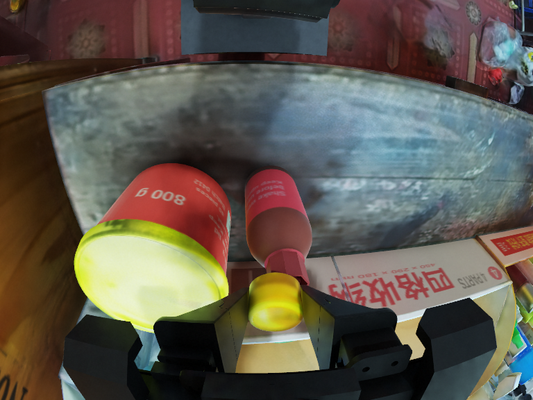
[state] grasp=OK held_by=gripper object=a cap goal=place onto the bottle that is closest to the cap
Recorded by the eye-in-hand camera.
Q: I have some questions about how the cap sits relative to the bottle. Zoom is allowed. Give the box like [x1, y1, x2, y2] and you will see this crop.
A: [220, 220, 330, 330]
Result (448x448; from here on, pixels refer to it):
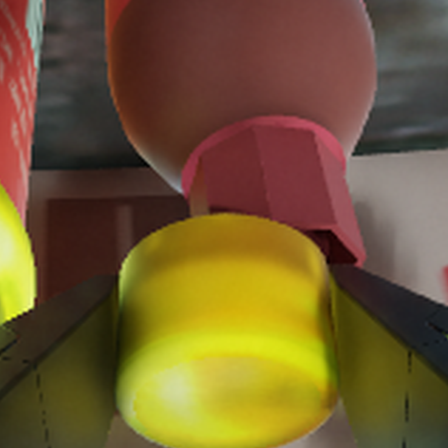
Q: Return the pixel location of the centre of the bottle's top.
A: x=283, y=274
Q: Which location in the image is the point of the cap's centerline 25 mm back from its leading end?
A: x=227, y=400
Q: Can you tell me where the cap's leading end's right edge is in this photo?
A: x=324, y=263
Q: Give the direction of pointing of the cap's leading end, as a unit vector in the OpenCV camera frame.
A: [0.00, -0.54, 0.84]
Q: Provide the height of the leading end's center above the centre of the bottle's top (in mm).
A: 2.2 mm
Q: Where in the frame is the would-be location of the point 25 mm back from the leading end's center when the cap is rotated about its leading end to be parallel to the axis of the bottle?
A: x=242, y=398
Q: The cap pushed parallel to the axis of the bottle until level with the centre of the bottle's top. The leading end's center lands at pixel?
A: x=223, y=263
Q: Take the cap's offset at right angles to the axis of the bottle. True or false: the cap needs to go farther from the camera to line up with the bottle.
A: True
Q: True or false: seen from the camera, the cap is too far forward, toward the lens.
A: True
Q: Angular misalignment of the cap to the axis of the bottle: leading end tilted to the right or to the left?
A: right
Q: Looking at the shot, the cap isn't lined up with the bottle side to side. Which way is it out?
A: Left
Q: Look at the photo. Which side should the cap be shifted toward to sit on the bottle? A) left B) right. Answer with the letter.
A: B
